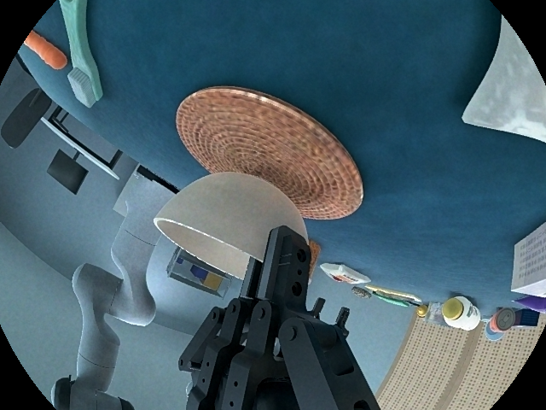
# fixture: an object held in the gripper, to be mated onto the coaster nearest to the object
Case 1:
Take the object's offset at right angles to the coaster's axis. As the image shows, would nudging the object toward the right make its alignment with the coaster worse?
Yes
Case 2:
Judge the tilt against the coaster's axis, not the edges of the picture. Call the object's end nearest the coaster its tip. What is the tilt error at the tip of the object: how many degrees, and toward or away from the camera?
12° away from the camera
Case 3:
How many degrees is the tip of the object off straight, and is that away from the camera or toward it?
12°, away from the camera
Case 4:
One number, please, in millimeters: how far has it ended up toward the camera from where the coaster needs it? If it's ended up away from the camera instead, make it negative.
-13.0 mm
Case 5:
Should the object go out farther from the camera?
No
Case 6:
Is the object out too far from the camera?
Yes
